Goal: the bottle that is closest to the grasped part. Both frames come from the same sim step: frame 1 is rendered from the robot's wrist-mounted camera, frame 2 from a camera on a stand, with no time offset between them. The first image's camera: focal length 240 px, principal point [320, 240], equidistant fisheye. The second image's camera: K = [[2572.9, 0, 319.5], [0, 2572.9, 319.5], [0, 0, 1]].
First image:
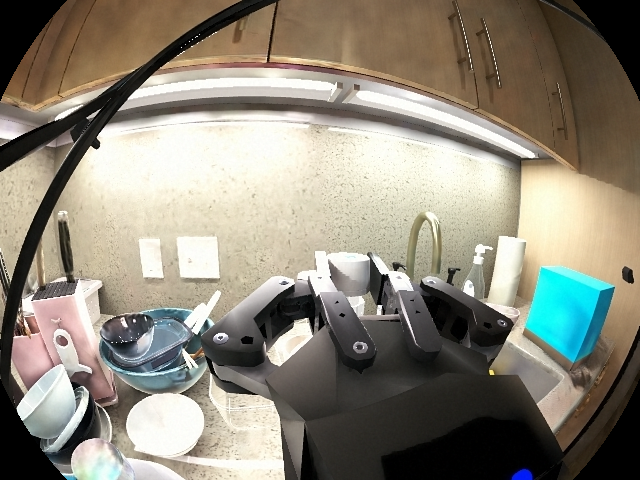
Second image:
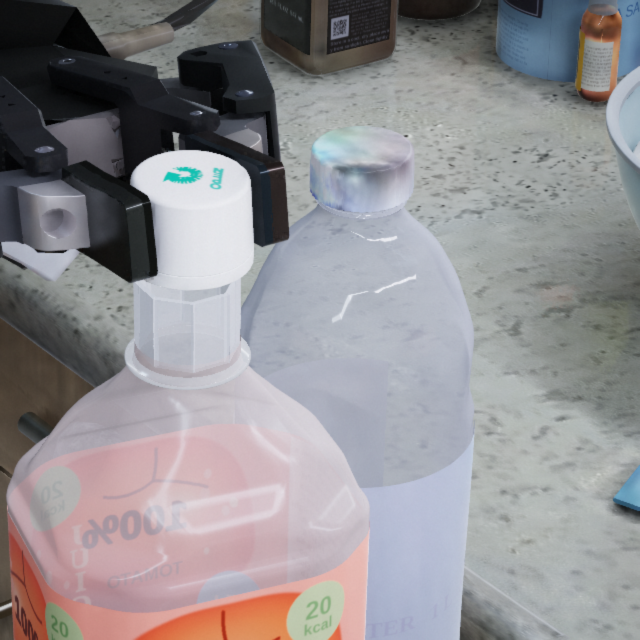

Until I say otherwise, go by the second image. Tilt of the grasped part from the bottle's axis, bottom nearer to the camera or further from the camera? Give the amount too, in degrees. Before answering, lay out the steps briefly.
If it were straight, the grasped part would be seen about 61° from end-on
It's seen about 59° from end-on
Its upper end leans 61 - 59 = 2° nearer to the camera, so its bottom points further from the camera
Answer: 2 deg further

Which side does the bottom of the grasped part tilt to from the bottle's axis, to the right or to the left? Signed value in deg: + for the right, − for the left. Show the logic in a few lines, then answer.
Bottom at [189, 257]
20 mm back along its center line: [190, 188]
If it were straight, that would be at [188, 186]
The difference has a component of 1.9 px to the right
At about 4.04 px/mm, that's 1.9 / 4.04 = 0.5 mm
Its upper end leans asin(0.5 / 20) = 1° that way, so its bottom points to the left
Answer: -1

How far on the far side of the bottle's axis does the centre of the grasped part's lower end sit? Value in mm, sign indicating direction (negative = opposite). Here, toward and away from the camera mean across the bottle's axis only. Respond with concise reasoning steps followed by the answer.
The second image: bottom at [189, 257], bottle at [187, 278]
The first image: bottom at [346, 289], bottle at [345, 299]
Let g be the gap along the axis, d the offset away from the second image's camera, and s the offset to the right in the second image
s ≈ 0.5 mm
In the second image it looks 5.2 mm out along the axis: 0.87 g + 0.49 d = 5.2
In the first image it looks 7.2 mm out along the axis: 0.92 g - 0.38 d + 0.12 s = 7.2
Solving: g = 7.0 mm, d = -1.8 mm
Answer: -1.8
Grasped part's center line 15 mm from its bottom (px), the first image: [347, 268]
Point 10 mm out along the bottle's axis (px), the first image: [346, 285]
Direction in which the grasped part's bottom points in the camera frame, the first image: [-0.03, 0.99, 0.12]
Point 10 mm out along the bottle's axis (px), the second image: [186, 243]
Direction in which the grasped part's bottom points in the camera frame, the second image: [-0.05, 0.85, 0.53]
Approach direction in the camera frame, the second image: [-0.02, 0.86, 0.50]
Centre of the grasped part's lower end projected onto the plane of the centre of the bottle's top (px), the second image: [189, 281]
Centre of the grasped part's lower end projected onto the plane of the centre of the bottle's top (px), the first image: [345, 298]
